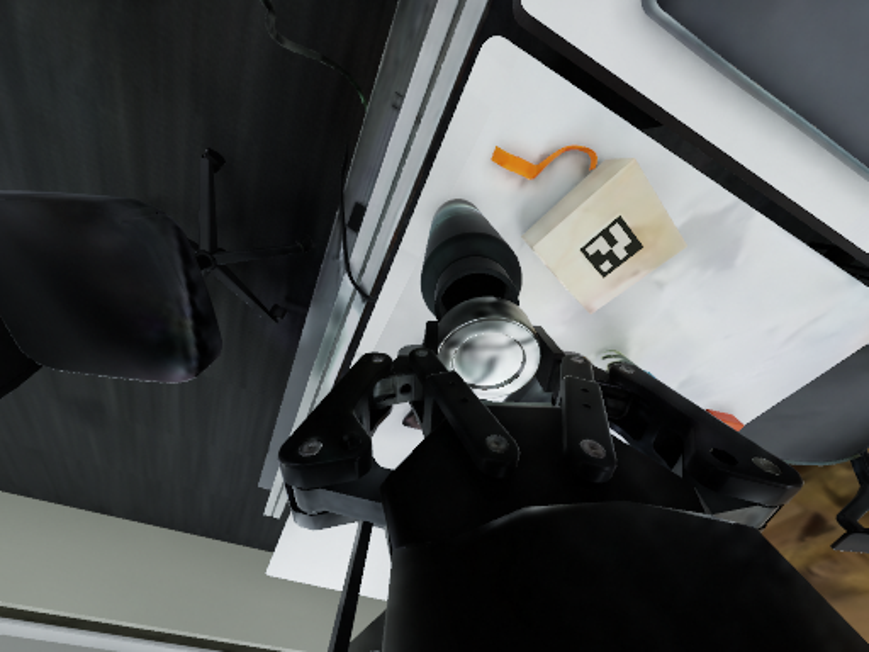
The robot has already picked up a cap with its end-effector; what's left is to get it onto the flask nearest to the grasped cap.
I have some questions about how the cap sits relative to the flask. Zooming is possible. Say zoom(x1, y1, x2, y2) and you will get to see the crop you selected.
zoom(380, 190, 570, 380)
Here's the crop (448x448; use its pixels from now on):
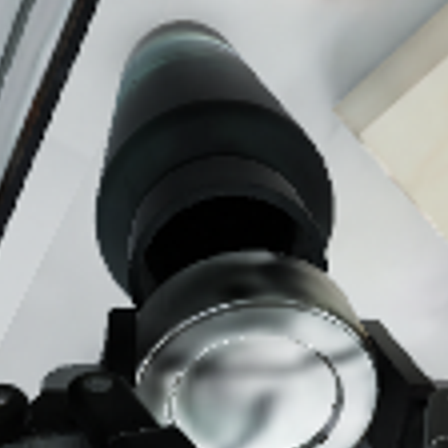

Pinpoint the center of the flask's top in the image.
[227, 279]

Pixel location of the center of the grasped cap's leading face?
[241, 350]

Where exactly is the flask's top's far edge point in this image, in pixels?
[246, 360]

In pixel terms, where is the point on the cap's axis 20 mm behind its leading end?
[253, 402]

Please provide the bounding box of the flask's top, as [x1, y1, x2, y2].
[128, 183, 328, 362]

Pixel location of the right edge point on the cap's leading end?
[356, 325]

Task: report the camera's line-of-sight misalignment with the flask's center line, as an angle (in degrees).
26.8°

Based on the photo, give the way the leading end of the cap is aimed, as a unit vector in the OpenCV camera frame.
[0.01, -0.54, 0.84]

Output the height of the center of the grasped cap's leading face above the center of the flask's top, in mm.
5.0 mm

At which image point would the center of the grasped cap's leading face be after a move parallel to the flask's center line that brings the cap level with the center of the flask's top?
[239, 340]

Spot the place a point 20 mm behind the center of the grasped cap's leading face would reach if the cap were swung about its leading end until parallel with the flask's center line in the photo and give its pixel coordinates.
[252, 398]

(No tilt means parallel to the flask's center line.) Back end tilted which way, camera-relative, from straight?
Away from the camera.

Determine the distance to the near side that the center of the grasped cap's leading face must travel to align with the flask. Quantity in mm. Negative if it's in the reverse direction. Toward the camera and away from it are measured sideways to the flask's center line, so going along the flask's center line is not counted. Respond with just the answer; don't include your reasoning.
17.9

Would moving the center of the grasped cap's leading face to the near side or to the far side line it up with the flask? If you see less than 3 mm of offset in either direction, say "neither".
near side

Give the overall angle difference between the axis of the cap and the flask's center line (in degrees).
3.6°
